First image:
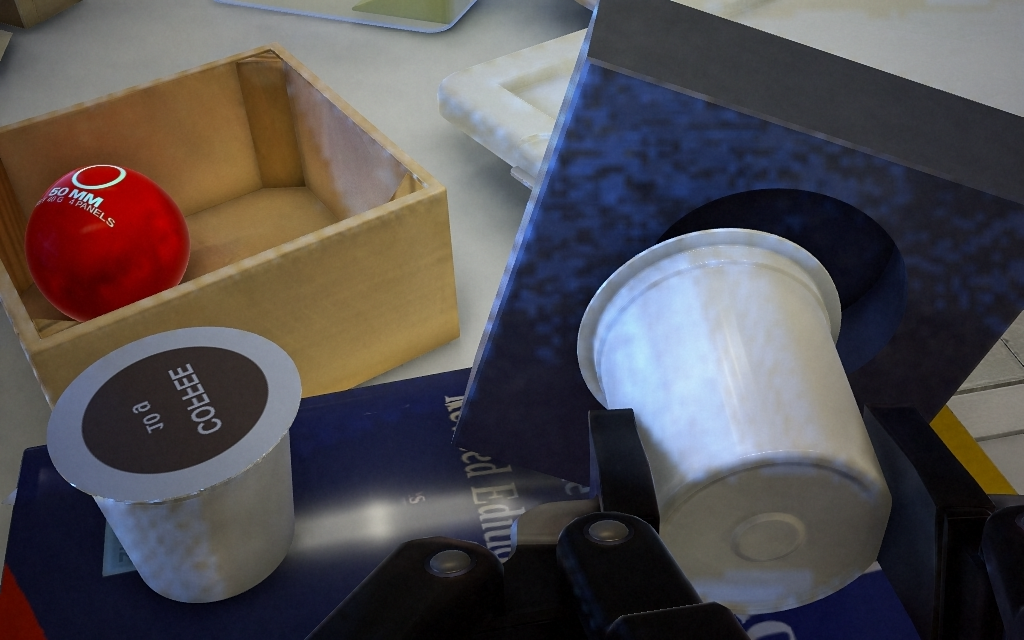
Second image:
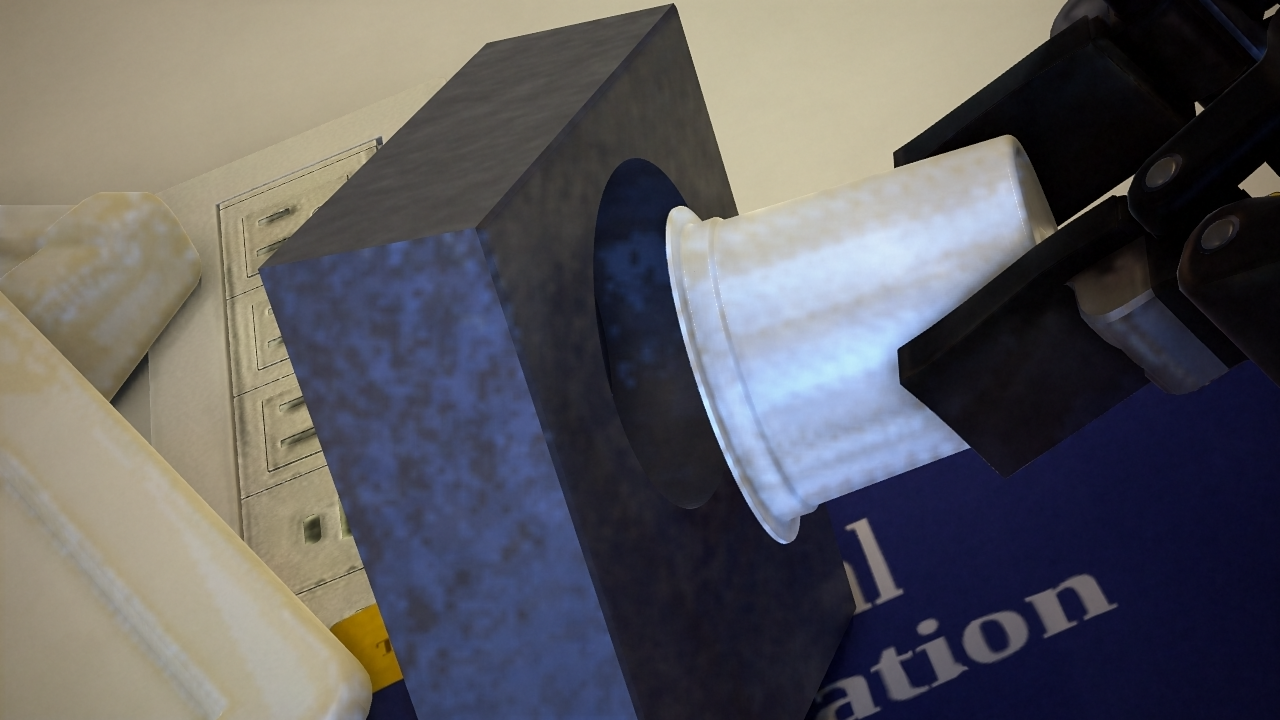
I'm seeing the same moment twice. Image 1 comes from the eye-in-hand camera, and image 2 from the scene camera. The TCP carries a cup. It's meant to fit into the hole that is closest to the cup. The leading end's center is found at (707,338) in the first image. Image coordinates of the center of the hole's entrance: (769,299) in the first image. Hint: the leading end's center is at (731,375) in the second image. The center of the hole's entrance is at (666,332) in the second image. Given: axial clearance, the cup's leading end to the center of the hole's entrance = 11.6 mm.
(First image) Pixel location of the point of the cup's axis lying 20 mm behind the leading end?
(730,415)

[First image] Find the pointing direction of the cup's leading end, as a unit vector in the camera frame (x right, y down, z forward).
[-0.04, -0.63, 0.77]

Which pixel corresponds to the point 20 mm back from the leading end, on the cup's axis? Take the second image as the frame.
(869,330)

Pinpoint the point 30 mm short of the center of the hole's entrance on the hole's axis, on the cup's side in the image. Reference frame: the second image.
(867,298)

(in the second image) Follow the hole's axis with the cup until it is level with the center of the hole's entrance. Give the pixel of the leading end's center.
(653,388)

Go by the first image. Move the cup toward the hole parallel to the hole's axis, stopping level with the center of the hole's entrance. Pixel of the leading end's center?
(709,297)

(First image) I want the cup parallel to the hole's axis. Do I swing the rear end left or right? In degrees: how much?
11.9 degrees left

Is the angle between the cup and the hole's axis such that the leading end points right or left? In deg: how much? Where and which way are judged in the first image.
11.9 degrees left

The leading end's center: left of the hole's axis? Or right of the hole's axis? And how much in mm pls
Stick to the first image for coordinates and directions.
11 mm left

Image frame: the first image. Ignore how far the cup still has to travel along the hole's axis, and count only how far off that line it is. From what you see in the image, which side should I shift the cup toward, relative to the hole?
The right

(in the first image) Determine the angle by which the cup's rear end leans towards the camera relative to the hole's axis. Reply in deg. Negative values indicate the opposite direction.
0.4

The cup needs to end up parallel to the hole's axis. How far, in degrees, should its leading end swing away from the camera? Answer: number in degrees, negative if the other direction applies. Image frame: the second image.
8.4

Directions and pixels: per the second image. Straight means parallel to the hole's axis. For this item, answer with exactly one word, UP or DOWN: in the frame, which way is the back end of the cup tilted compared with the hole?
UP

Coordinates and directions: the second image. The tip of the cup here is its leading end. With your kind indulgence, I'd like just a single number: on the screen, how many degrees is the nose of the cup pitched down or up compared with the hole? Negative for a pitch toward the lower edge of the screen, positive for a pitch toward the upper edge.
-8.5°
